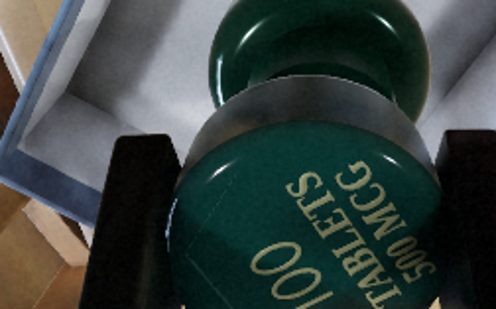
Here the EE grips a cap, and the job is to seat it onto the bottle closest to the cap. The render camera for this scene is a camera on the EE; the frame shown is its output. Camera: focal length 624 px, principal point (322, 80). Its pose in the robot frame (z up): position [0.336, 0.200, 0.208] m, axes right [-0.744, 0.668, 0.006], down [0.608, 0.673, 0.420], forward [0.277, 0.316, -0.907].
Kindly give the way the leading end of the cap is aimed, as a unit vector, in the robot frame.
[0.03, 0.02, -1.00]

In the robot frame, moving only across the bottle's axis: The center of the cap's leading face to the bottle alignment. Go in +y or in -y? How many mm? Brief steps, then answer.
Move right ≈ 1.8 mm, along [-0.73, 0.68, 0.00]
Move away from the camera ≈ 1.9 mm, along [0.68, 0.73, 0.00]
y: 1.8 × 0.68 + 1.9 × 0.73 = 2.6 mm
Final answer: +y, 2.6 mm

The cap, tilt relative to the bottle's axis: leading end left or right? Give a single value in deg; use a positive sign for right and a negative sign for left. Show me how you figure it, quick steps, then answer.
Leading end at (308, 187)
10 mm back along its center line: (308, 224)
If it were straight, that would be at (307, 226)
The difference has a component of 0.8 px right
At about 6.89 px/mm, that's 0.8 / 6.89 = 0.1 mm
Its rear end leans asin(0.1 / 10) = 1° that way, so its leading end points left
Final answer: -1

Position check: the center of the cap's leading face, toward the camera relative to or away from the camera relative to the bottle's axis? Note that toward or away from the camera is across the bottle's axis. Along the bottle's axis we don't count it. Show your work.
Leading end at (308, 187), bottle at (320, 137)
Gap along the axis ≈ 19.0 mm
Pushed straight on, it lands at (310, 128)
Its miss has a component of 8.6 px toward the camera
Scale that way ≈ 4.64 px/mm
Offset = 8.6 / 4.64 = 1.9 mm
Final answer: Toward

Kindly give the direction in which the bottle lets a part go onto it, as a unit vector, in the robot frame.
[0.00, 0.00, -1.00]

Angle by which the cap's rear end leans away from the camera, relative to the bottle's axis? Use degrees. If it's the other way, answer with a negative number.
-2

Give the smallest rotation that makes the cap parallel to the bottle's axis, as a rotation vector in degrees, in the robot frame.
[-1, 2, 0]
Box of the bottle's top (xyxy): [237, 62, 402, 205]
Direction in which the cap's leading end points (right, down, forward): [-0.02, -0.39, 0.92]
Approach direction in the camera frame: [-0.01, -0.42, 0.91]
